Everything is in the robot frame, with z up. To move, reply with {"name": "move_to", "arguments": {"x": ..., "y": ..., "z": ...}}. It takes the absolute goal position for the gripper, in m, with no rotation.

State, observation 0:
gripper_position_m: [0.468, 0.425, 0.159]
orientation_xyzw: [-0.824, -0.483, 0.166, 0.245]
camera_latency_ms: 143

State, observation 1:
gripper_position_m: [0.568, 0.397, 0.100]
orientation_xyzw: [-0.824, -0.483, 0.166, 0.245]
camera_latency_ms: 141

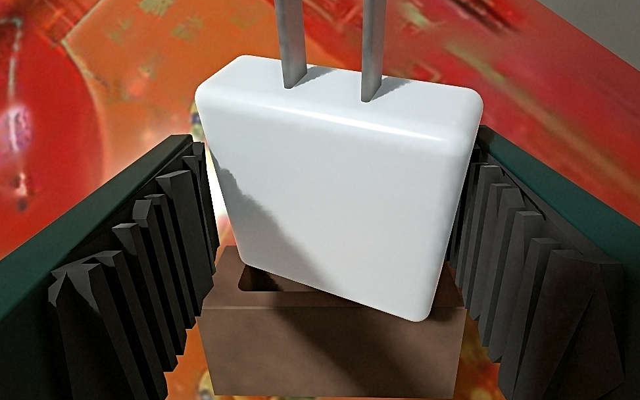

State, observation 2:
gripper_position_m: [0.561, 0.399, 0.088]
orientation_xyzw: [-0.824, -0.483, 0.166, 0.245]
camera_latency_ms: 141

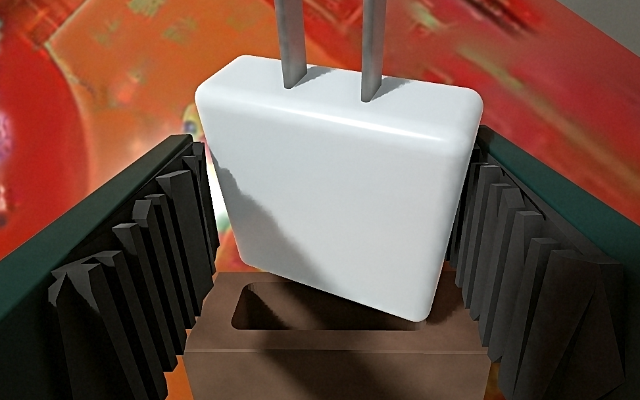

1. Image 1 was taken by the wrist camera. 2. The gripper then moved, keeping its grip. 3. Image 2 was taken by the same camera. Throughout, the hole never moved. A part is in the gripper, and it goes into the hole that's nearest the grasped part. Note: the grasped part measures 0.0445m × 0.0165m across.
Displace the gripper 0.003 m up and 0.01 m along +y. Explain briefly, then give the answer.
Now at [0.561, 0.399, 0.088]
Move by [0.000, 0.010, 0.003]
x: 0.561 + 0.000 = 0.561
y: 0.399 + 0.010 = 0.409
z: 0.088 + 0.003 = 0.091
=> {"name": "move_to", "arguments": {"x": 0.561, "y": 0.409, "z": 0.091}}
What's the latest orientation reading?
[-0.824, -0.483, 0.166, 0.245]
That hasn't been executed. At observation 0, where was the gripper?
[0.468, 0.425, 0.159]
